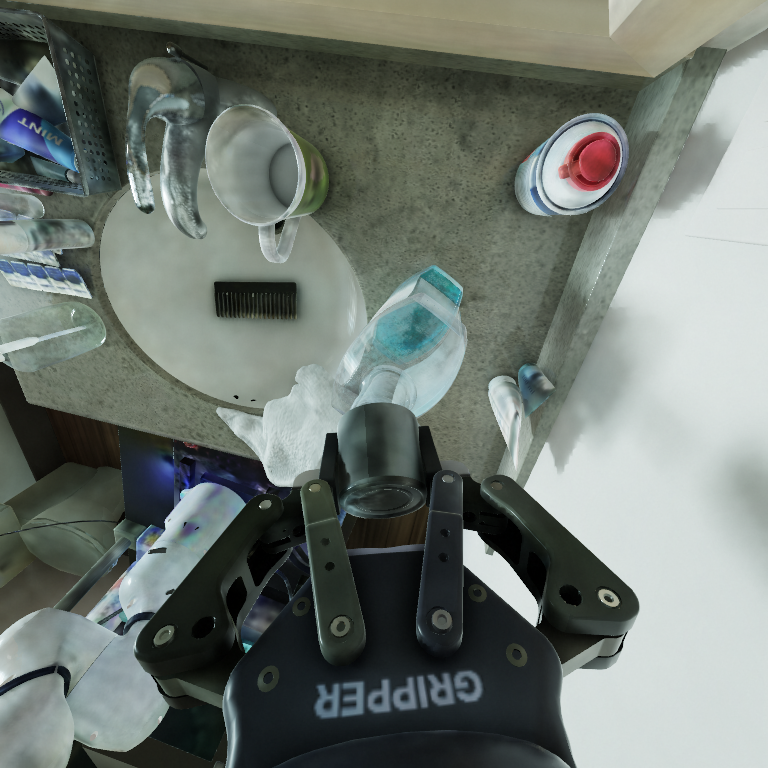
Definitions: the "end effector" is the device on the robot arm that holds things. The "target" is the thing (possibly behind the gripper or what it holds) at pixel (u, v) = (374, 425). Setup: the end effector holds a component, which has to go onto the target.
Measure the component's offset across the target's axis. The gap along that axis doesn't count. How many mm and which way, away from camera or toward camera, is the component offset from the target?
17 mm toward the camera.
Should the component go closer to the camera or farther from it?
Farther
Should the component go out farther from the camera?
Yes
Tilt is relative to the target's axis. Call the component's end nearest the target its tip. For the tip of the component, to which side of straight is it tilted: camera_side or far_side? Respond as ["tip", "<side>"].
["tip", "camera_side"]
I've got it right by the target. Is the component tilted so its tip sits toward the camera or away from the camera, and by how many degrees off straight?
Tip toward the camera, 16°
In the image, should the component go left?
Yes
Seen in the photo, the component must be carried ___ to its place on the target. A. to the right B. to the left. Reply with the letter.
B
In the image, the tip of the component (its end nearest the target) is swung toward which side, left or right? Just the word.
left
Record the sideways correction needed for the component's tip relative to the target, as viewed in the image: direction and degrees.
Right, 20°
